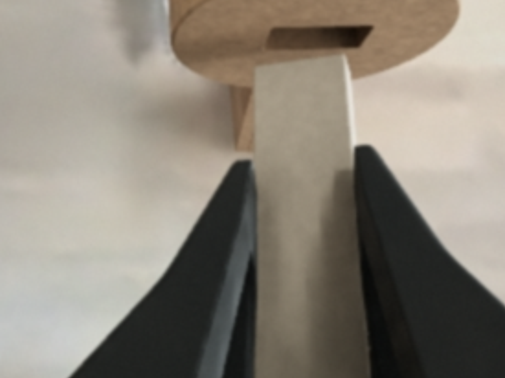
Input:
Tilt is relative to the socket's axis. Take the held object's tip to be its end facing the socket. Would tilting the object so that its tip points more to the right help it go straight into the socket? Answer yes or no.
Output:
no

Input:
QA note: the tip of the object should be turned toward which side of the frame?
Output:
Left

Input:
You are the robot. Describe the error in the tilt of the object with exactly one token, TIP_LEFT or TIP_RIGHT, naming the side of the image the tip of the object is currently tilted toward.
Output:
TIP_RIGHT

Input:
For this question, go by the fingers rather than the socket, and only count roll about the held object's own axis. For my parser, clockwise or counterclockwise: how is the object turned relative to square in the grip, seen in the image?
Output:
counterclockwise

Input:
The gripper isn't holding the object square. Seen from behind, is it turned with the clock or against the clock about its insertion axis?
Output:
It's turned against the clock.

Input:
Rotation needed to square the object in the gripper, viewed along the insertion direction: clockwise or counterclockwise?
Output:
Clockwise

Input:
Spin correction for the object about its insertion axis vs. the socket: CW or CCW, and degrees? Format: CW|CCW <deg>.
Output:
CW 23.4

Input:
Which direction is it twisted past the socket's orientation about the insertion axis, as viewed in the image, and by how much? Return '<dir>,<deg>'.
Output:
counterclockwise,23.4

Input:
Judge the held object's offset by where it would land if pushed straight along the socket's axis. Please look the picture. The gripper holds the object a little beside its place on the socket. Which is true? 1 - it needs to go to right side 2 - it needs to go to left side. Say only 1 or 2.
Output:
1

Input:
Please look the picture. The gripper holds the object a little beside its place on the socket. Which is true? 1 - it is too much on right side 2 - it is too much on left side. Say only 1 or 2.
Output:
2

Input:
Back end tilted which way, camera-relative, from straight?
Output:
Toward the camera.

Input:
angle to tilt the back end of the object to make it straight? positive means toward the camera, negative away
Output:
-10.0°

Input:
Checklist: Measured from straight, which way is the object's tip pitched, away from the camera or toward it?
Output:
The tip is pitched 10.0° away from the camera.
